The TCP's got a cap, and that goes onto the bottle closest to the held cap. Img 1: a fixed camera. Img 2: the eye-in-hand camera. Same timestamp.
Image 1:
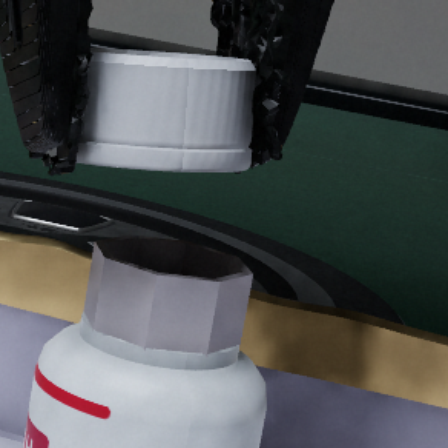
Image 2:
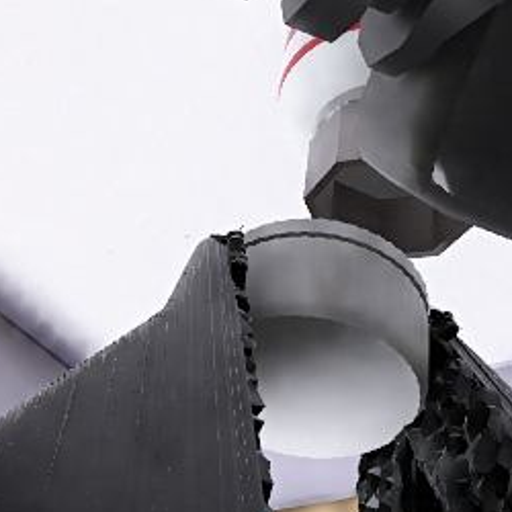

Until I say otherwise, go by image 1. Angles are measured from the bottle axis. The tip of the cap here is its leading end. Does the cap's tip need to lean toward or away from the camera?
It needs to lean away from the camera.

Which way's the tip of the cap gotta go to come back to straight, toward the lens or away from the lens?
Away

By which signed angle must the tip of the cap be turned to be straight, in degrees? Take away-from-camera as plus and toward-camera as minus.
+6.1°

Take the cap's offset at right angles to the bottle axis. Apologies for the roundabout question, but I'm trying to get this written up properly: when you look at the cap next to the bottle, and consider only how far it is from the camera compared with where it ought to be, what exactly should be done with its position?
Move it farther from the camera

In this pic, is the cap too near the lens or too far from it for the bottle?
Too near

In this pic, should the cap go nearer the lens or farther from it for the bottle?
Farther

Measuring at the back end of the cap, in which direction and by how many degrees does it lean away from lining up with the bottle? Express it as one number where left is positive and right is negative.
+5.4°

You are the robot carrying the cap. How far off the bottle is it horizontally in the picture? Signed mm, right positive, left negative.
-6.2 mm

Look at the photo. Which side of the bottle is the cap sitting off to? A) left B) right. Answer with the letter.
A

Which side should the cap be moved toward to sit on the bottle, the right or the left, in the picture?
right
